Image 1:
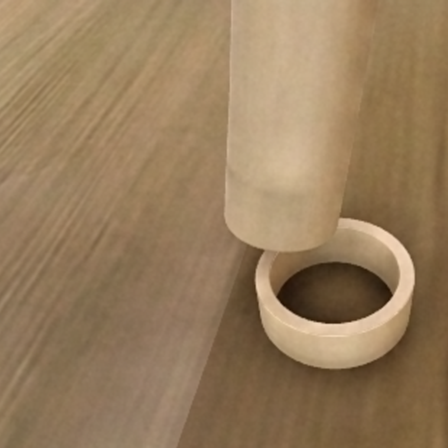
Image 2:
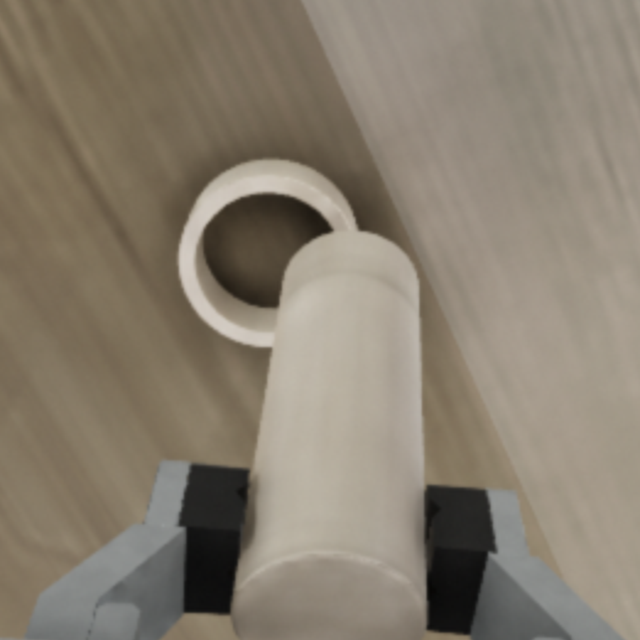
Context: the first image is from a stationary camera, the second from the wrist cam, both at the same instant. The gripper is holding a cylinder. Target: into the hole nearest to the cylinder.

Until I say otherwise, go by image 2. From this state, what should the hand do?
Tilt the cylinder's rear end 12 deg to the near side, pivoting on its leading end. Shift the cylinder 18.3 mm left. Then slide it straight in.

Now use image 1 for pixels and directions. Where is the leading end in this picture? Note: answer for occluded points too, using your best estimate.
[281, 219]

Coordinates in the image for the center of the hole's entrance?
[333, 271]

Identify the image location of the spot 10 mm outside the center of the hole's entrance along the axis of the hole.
[333, 244]

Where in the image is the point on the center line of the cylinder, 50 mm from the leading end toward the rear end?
[300, 17]

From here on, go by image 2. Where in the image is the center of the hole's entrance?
[269, 264]

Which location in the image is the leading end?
[350, 287]

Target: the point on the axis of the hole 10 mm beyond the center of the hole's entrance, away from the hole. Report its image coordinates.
[265, 281]

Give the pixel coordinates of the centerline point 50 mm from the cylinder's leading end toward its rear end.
[342, 443]

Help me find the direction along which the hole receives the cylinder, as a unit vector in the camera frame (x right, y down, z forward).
[0.00, -0.38, 0.93]

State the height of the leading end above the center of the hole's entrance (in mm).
7.0 mm

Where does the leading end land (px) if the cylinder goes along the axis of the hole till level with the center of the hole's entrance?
[350, 275]

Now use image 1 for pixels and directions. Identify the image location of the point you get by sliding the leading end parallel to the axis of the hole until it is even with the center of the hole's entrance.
[283, 238]
